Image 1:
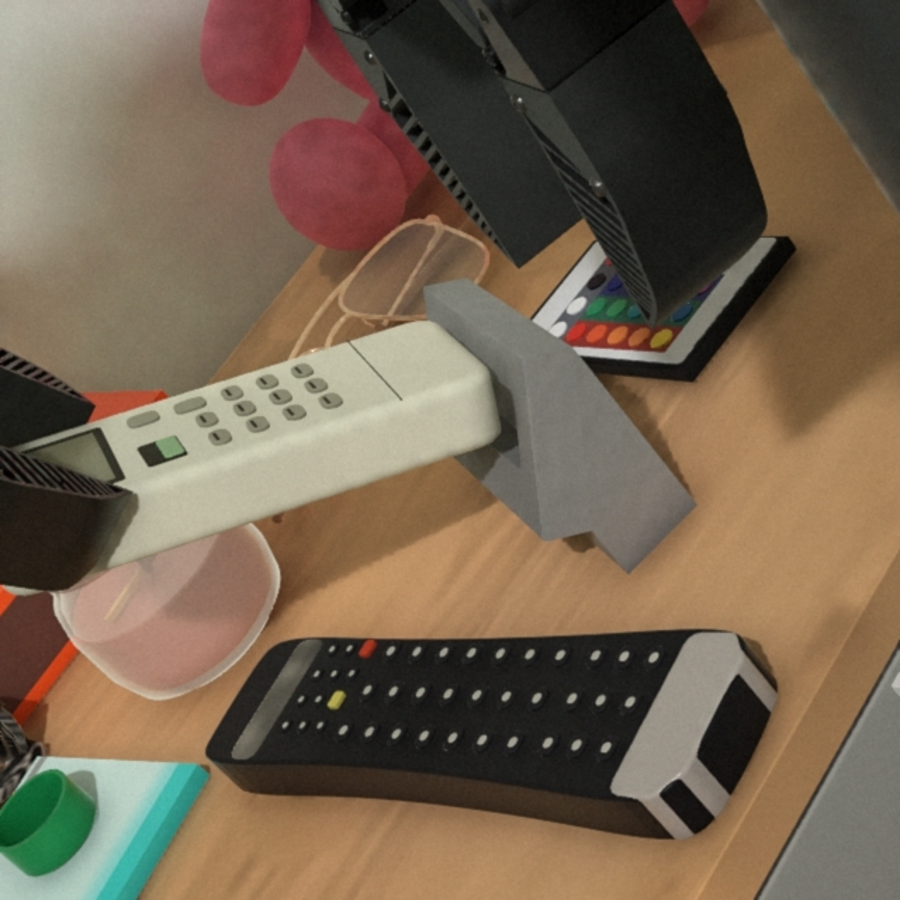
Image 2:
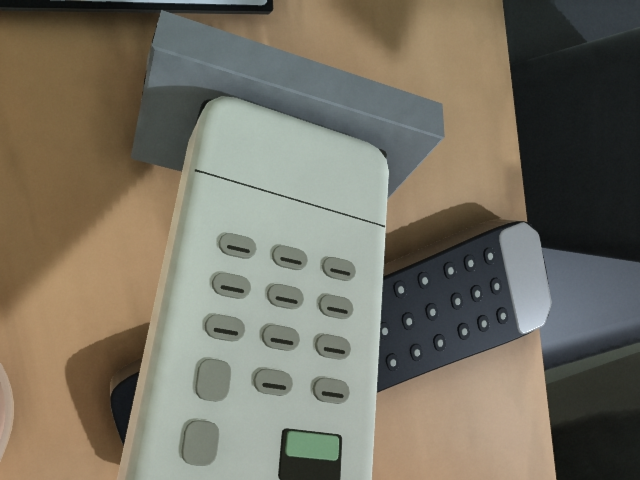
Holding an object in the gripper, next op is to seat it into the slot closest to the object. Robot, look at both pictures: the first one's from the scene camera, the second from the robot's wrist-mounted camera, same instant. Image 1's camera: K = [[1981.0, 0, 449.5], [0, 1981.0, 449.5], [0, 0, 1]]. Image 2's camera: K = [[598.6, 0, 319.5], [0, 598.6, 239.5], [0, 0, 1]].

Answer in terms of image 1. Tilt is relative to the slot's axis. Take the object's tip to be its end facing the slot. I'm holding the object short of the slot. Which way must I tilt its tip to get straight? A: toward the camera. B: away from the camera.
B
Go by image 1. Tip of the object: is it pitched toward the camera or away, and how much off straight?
Toward, 1.8°
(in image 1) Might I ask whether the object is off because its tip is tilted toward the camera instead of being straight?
Yes
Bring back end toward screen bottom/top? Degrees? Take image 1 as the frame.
Toward screen top, 5.5°
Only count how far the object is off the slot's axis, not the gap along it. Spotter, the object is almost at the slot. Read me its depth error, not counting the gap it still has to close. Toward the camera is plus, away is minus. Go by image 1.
+1.0 mm
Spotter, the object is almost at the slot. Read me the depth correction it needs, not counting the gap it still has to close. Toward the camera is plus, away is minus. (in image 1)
-1.0 mm
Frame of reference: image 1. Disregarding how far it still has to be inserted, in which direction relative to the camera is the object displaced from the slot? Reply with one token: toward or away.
toward
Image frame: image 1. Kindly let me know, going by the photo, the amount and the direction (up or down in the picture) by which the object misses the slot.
Up, 8.6 mm
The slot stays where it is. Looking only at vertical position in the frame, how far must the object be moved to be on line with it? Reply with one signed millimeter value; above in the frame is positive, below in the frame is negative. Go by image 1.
-8.6 mm
